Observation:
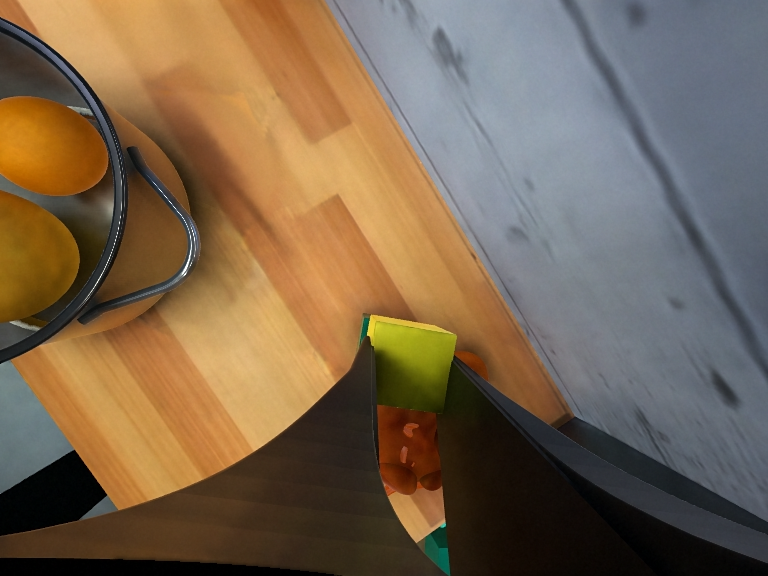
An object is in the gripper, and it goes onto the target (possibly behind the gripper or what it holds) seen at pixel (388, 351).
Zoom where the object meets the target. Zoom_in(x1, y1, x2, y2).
zoom_in(330, 270, 460, 400)
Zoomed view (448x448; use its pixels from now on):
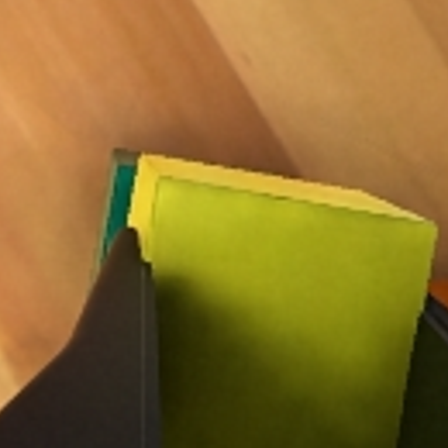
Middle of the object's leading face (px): (233, 281)
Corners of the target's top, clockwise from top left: (117, 163), (316, 195), (282, 396), (82, 367)
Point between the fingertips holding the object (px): (247, 273)
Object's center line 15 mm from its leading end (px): (253, 308)
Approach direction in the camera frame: [-0.10, -0.01, 1.00]
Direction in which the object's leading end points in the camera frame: [-0.10, 0.00, 0.99]
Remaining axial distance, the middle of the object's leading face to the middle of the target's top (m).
Hard to tell when looking along the axis: probably 0.0160 to 0.0330 m. A side view would settle it.
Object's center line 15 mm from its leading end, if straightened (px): (252, 309)
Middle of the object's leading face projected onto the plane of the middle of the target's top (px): (214, 253)
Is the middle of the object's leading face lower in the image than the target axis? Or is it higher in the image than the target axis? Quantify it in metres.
0.0038 m higher
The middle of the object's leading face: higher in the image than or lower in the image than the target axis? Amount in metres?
0.0038 m higher
